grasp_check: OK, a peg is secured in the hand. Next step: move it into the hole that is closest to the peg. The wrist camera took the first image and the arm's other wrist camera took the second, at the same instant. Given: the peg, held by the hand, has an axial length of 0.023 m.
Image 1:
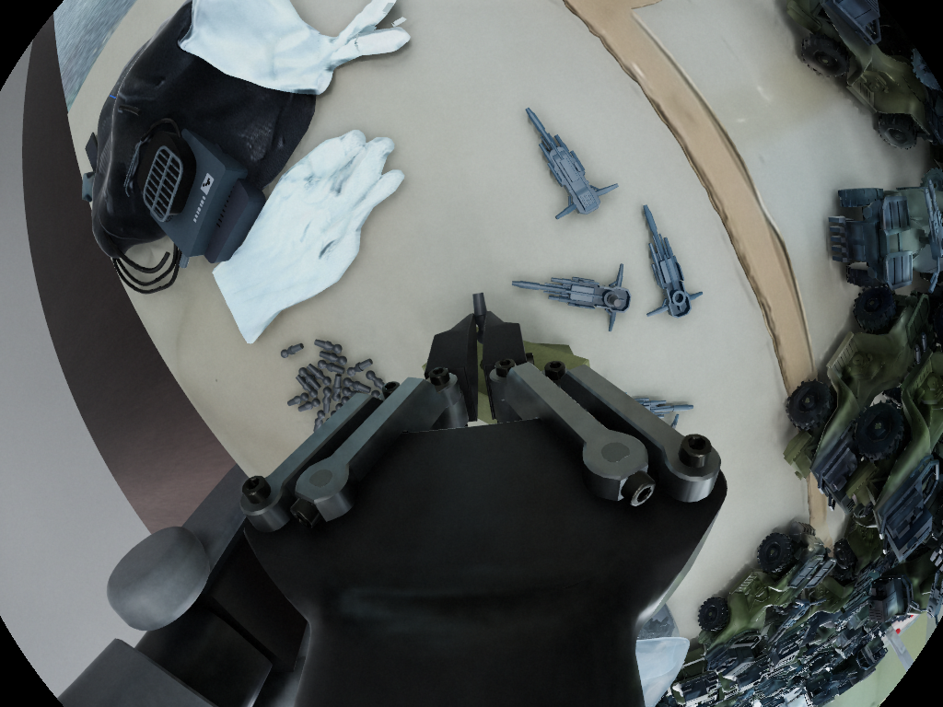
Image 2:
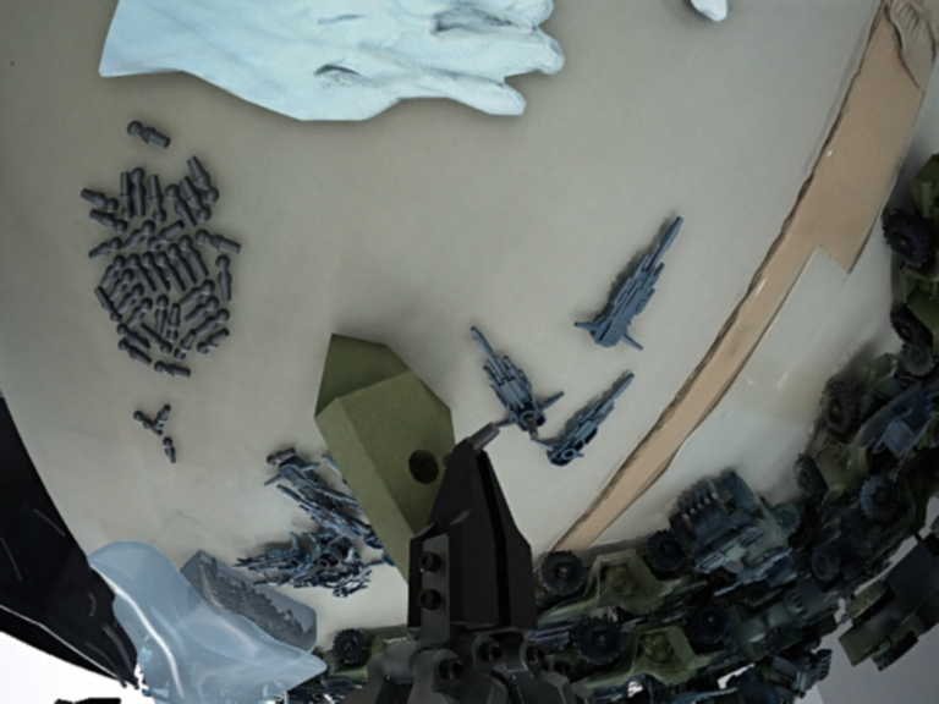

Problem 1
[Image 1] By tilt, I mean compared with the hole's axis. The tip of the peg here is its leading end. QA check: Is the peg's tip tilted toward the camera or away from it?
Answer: The tip is tilted 22° toward the camera.

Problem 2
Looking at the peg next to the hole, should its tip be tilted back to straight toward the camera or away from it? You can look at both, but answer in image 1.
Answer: Its tip should be tilted back away from the camera.

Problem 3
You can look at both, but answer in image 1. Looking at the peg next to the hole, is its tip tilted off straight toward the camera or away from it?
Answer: Its tip is tilted off toward the camera.

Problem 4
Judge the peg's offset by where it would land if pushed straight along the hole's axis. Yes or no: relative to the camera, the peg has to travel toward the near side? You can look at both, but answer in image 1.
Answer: No

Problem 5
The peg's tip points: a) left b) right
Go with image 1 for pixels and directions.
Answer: a
